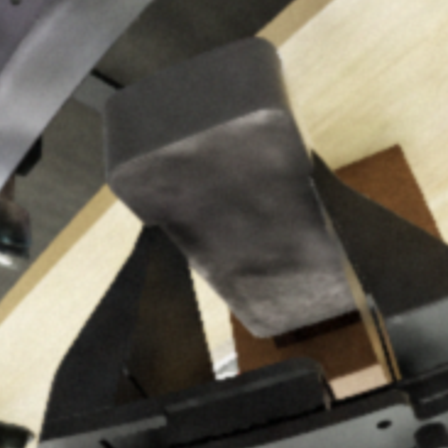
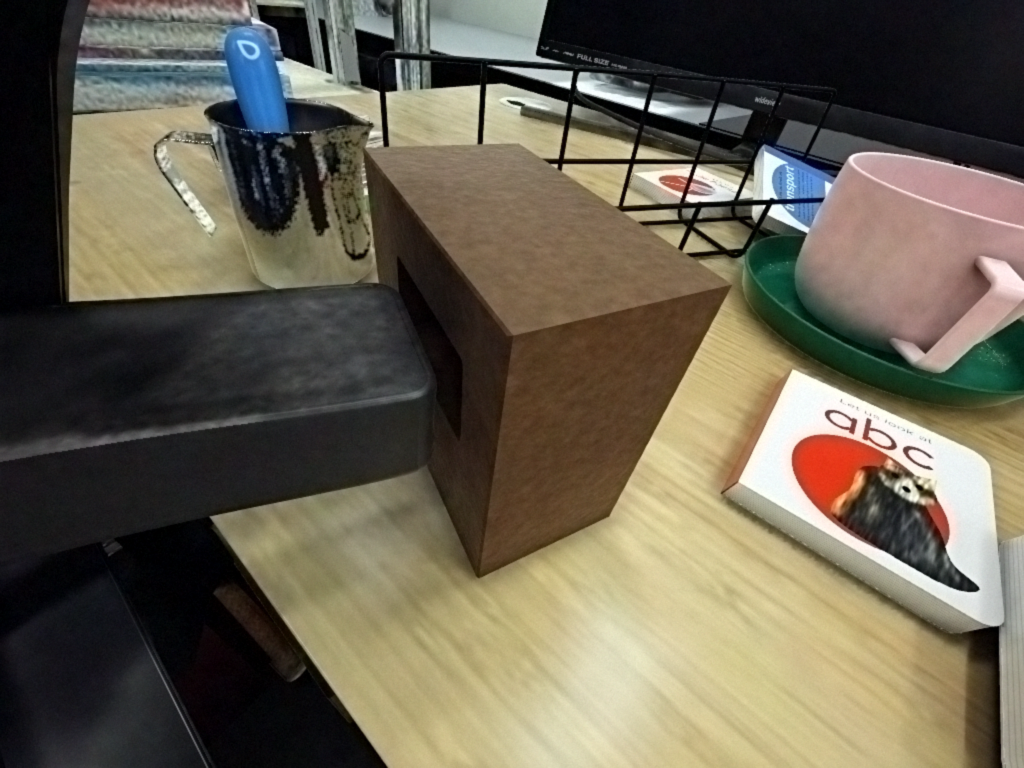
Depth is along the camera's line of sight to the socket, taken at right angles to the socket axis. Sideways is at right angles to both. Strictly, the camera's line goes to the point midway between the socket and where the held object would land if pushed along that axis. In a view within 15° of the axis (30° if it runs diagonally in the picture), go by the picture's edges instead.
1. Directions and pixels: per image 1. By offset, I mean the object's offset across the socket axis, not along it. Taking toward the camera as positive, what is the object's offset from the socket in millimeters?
-5.4 mm
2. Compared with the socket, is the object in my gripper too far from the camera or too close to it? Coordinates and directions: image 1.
It's too far from the camera.
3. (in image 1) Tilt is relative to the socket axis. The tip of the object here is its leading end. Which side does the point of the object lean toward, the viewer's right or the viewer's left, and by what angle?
The viewer's left, 2.6°
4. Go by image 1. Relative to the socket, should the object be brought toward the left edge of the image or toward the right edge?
It should be brought toward the right edge.
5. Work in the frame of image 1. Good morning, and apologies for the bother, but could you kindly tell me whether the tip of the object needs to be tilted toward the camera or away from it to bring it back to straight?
Toward
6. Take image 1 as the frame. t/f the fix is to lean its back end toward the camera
false
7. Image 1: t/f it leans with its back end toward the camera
true
